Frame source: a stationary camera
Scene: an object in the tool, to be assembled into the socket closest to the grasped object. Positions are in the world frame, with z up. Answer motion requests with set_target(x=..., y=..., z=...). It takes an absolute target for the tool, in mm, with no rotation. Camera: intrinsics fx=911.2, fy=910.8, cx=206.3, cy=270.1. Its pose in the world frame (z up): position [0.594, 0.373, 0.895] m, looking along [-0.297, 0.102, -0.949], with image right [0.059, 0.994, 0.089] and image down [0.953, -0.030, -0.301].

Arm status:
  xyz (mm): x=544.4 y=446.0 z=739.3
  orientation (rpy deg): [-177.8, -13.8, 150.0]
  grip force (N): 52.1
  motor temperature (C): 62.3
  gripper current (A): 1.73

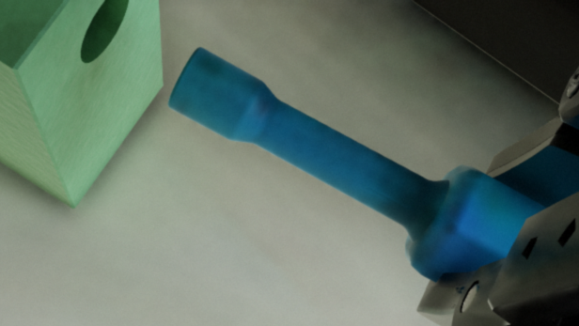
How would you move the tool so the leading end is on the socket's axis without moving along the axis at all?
set_target(x=544.8, y=445.7, z=740.9)
